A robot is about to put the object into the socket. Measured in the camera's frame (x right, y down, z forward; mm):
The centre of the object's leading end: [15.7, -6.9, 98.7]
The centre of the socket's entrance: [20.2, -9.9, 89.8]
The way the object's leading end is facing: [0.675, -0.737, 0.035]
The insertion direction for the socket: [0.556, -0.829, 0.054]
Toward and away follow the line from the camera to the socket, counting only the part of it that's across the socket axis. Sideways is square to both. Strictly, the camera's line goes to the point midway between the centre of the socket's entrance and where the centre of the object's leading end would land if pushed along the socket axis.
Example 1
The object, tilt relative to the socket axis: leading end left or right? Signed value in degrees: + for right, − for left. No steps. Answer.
9
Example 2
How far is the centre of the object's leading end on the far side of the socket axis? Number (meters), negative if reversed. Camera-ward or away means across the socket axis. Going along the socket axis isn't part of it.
0.0089
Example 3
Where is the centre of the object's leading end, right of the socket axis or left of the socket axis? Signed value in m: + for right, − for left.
-0.0031
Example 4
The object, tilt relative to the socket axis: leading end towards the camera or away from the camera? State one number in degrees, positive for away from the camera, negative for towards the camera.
0
